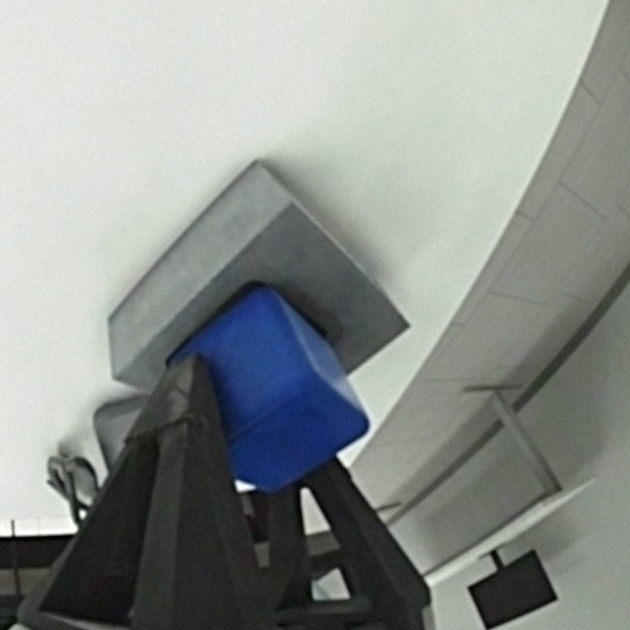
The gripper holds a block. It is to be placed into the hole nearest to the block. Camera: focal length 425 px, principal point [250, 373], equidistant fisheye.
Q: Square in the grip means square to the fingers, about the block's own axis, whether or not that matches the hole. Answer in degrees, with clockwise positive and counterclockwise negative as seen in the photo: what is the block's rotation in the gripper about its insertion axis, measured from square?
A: +6°
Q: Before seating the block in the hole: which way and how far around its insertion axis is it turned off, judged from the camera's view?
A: clockwise 6°
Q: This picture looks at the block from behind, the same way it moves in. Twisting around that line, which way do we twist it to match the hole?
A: Counterclockwise.
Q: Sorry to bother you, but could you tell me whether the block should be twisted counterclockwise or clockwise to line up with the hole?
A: Counterclockwise
